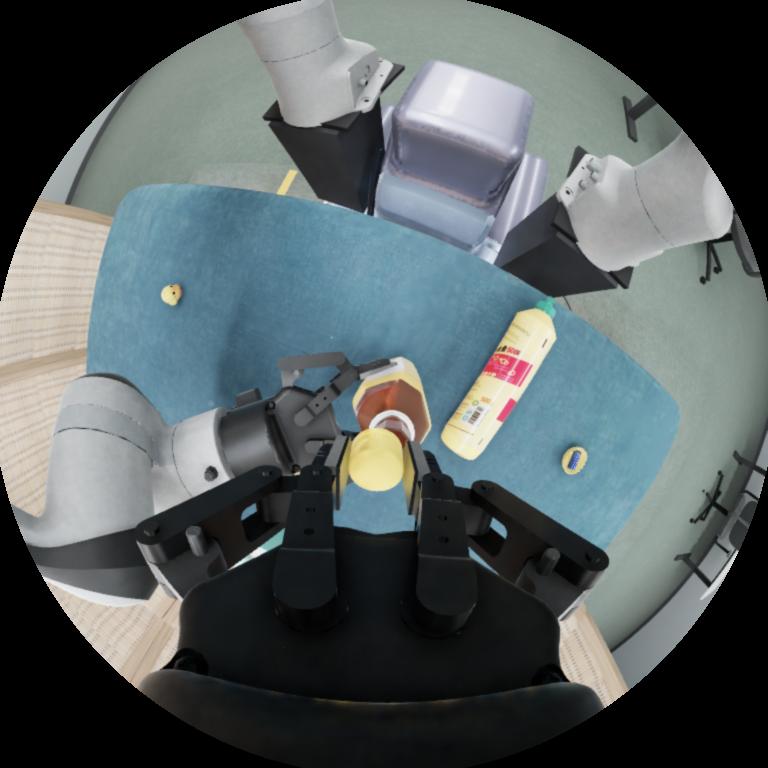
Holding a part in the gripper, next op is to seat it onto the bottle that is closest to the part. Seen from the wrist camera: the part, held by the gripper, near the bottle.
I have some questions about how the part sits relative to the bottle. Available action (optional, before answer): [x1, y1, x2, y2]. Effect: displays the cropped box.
[320, 390, 450, 520]
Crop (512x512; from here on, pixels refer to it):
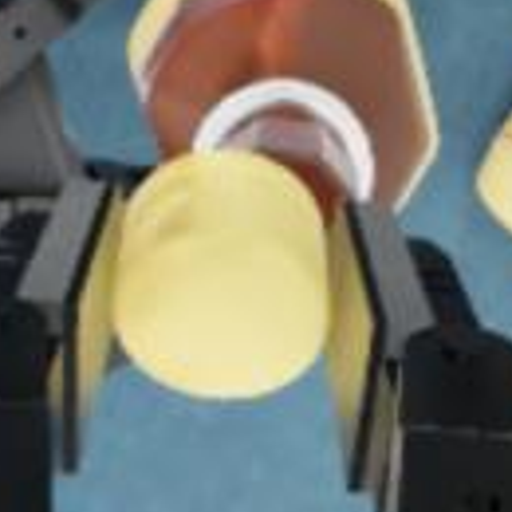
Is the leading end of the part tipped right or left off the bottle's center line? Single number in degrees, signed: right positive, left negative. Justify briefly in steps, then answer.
Leading end at (227, 235)
10 mm back along its center line: (226, 278)
If it were straight, that would be at (221, 266)
The difference has a component of 5.7 px right
At about 7.4 px/mm, that's 5.7 / 7.4 = 0.8 mm
Its rear end leans asin(0.8 / 10) = 5° that way, so its leading end points left
Final answer: -5
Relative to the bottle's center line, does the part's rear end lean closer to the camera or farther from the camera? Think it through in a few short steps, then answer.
If it were straight, the part would be seen about 26° from end-on
It's seen about 36° from end-on
Its rear end leans 36 - 26 = 10° farther from the camera, so its leading end points closer to the camera
Final answer: farther
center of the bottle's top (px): (278, 223)
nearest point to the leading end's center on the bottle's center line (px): (277, 234)
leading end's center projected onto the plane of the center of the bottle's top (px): (229, 224)
